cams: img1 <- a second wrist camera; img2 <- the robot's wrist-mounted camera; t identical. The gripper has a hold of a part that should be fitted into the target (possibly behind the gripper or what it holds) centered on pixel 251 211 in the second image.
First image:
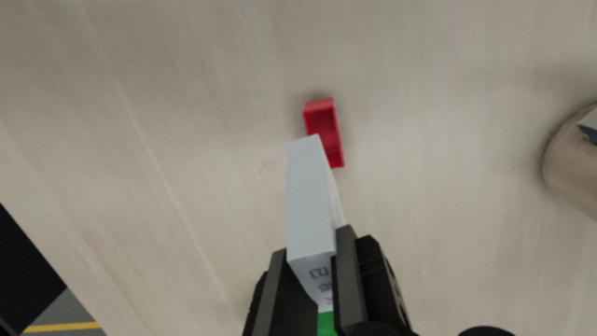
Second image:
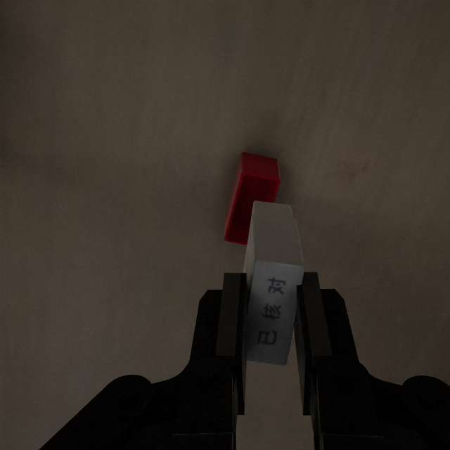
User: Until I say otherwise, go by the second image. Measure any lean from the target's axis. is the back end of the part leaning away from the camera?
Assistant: no

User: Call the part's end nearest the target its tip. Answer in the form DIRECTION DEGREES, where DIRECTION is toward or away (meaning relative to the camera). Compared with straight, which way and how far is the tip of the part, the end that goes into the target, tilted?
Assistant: away 13.4

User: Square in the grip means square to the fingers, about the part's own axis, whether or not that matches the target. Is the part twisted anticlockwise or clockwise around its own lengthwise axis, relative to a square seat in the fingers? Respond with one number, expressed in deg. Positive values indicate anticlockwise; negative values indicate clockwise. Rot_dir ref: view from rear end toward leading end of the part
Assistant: -9.3

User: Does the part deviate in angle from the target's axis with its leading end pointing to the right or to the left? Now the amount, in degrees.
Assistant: 0.3 degrees right

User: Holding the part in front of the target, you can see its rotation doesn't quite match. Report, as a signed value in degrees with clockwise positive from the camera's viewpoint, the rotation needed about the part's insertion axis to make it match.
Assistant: +5.7 degrees

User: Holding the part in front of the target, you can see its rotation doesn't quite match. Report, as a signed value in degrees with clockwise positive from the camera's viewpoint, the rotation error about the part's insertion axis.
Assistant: -5.7 degrees

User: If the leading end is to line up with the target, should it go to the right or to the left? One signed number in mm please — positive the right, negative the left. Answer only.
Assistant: -5.5

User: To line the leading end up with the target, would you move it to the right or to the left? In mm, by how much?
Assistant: 5.5 mm left
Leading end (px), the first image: (313, 166)
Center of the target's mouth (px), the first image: (324, 140)
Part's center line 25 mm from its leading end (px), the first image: (317, 202)
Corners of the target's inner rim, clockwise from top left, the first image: (303, 113), (332, 107), (342, 165), (316, 170)
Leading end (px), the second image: (265, 243)
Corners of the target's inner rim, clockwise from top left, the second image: (243, 173), (278, 180), (258, 246), (226, 239)
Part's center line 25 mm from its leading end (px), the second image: (267, 266)
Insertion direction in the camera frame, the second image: [0.03, -0.52, 0.85]
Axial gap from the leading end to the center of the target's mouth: 27.7 mm
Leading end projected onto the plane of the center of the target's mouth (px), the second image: (263, 209)
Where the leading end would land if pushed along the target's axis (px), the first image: (316, 145)

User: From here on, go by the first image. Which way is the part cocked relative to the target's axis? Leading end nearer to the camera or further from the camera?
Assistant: Nearer

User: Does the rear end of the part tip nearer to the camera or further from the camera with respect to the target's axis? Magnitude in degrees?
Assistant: 11.3 degrees further
